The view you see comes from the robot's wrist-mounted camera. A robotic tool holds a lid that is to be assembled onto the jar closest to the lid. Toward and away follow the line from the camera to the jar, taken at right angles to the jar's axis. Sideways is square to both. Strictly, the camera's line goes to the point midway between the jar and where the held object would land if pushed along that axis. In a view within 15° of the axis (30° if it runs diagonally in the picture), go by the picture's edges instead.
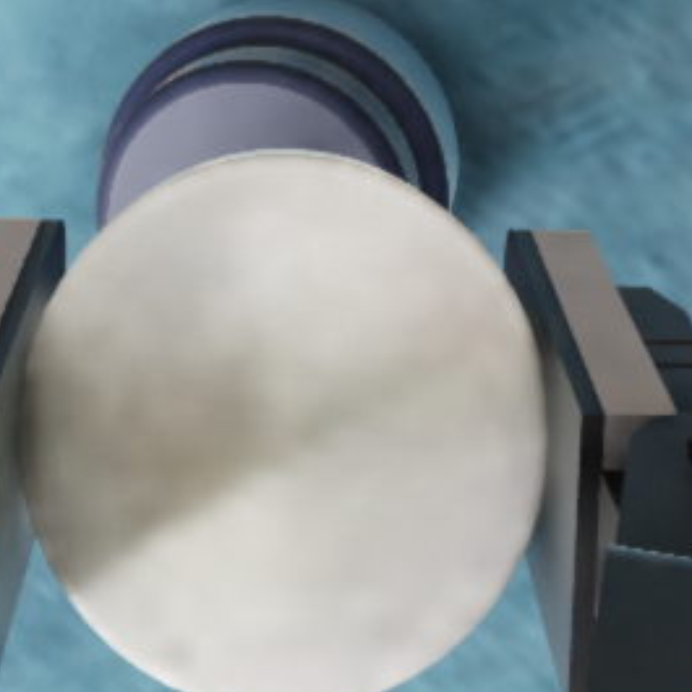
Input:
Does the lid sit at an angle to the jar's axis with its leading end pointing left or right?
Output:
left

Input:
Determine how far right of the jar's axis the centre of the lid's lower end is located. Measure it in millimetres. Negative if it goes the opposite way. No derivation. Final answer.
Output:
+10.4

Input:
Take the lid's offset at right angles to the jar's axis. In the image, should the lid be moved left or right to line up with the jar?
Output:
Left

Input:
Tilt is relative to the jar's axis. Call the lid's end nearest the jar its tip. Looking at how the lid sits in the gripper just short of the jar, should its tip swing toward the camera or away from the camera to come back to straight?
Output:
Its tip should swing 15° toward the camera.

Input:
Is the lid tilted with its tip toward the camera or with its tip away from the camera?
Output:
It's tilted 15° with its tip away from the camera.
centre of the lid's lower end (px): (283, 398)
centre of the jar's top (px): (248, 226)
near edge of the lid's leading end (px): (399, 178)
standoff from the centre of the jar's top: 38.8 mm
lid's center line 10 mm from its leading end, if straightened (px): (261, 449)
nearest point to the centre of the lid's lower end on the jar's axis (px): (159, 360)
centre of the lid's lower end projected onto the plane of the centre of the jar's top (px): (346, 255)
